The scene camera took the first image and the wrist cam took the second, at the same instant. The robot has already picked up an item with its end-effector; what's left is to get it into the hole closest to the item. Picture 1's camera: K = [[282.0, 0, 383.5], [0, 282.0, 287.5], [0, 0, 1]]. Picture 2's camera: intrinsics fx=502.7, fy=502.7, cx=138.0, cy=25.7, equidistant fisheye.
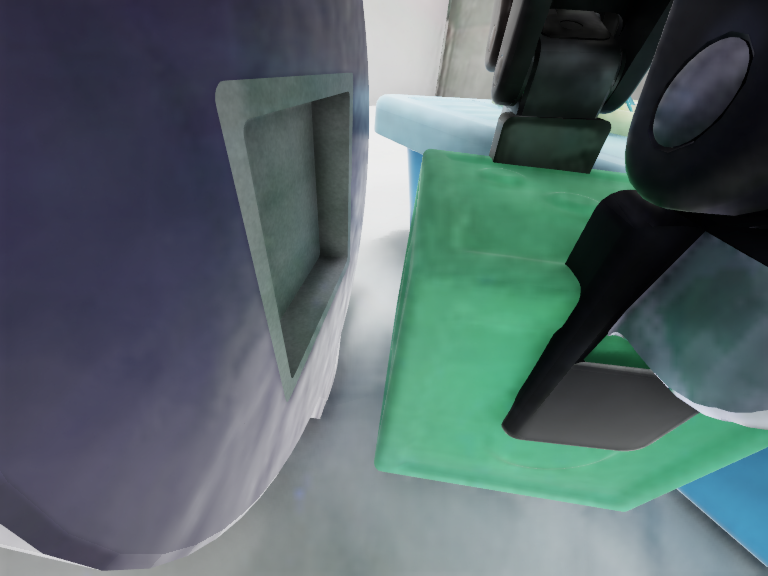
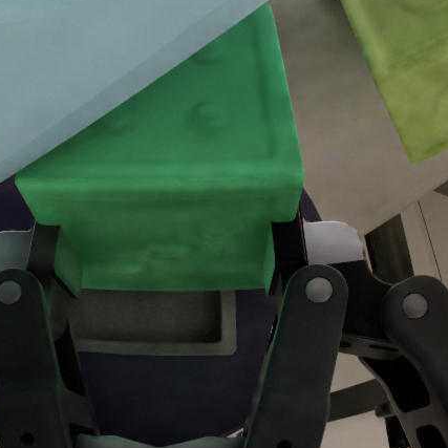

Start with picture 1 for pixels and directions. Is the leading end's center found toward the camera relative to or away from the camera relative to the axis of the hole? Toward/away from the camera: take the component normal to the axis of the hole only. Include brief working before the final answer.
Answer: Picture 1: leading end at [399, 298], hole at [322, 227]
Picture 2: leading end at [178, 208], hole at [134, 261]
Let g be the gap along the axis, d the offset away from picture 1's camera, and s the offset downward in picture 1
s ≈ 14.3 mm
In picture 1 it looks 19.0 mm out along the axis: 0.96 g + 0.29 d - 0.03 s = 19.0
In picture 2 it looks 16.5 mm across the axis (right is positive): -0.63 d + 0.78 s = 16.5
Solving: g = 22.8 mm, d = -8.5 mm
Answer: Toward

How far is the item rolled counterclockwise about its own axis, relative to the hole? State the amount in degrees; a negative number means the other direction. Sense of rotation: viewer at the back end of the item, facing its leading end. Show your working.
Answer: Across its leading end, its midline runs from [386, 367] to [420, 180]
Matched to the hole, that would run from [386, 367] to [420, 180]
So it's rolled about 0°
Answer: 0

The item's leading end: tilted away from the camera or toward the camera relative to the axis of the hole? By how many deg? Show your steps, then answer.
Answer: If it were straight, the item would be seen about 90° from end-on
It's seen about 91° from end-on
Its back end leans 91 - 90 = 1° away from the camera, so its leading end points toward the camera
Answer: Toward, 1 deg
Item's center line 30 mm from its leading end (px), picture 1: [528, 319]
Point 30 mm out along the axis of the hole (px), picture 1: [435, 244]
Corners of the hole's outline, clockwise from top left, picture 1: [240, 120], [349, 91], [347, 259], [291, 381]
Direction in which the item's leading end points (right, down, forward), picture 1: [-0.99, -0.16, 0.04]
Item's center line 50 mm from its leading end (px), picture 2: [166, 92]
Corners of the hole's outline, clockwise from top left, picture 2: [63, 189], [219, 189], [222, 342], [36, 334]
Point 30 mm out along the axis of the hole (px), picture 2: [122, 217]
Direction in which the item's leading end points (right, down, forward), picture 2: [0.11, 0.78, 0.61]
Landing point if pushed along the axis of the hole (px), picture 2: [181, 242]
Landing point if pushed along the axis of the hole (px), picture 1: [303, 282]
